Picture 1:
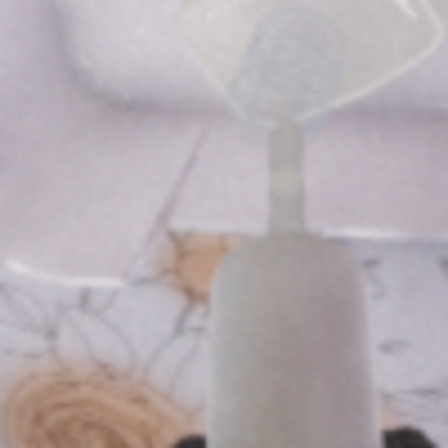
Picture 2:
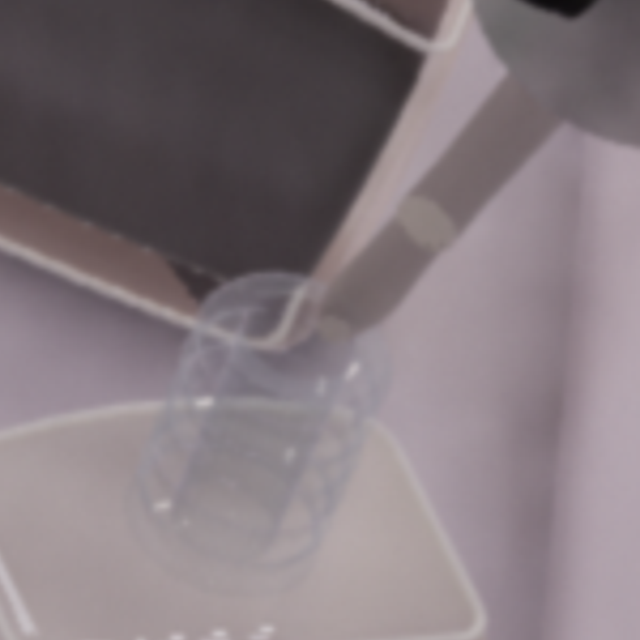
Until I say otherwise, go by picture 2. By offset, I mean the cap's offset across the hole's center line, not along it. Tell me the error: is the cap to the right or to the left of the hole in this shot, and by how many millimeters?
To the right, 1.6 millimeters
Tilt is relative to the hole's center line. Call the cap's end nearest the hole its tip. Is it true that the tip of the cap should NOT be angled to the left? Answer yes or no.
yes
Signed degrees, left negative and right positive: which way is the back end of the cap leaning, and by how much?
+14°
